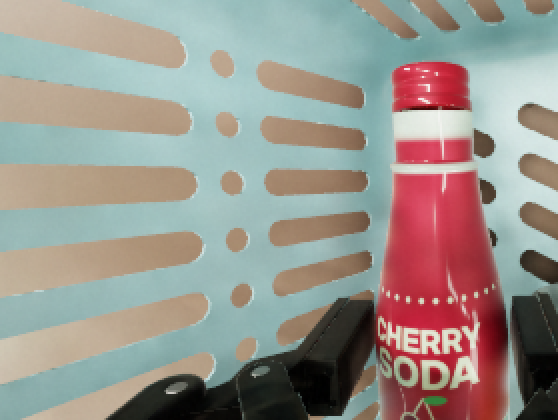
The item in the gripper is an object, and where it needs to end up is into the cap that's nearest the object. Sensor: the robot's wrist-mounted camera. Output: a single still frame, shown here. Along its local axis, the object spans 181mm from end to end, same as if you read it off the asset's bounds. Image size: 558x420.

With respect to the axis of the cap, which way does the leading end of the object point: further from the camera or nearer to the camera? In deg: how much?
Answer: nearer, 6.7 degrees
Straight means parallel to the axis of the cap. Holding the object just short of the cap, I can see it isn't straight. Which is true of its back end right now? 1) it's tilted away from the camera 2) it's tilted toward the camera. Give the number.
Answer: 1
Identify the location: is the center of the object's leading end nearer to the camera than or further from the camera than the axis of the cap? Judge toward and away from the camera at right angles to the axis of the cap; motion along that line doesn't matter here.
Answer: nearer
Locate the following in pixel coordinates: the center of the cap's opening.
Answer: (432, 113)
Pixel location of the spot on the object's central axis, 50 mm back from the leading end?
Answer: (438, 246)
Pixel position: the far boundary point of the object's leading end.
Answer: (433, 115)
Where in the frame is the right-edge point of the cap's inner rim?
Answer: (468, 112)
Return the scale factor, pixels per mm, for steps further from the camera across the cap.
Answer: 0.5
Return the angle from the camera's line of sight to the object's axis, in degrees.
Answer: 86.3 degrees
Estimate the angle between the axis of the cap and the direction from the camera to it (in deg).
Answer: 79.7 degrees
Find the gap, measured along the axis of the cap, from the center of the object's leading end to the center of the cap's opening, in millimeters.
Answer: 3.1 mm
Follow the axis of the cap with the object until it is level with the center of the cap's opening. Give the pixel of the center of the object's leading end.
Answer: (432, 104)
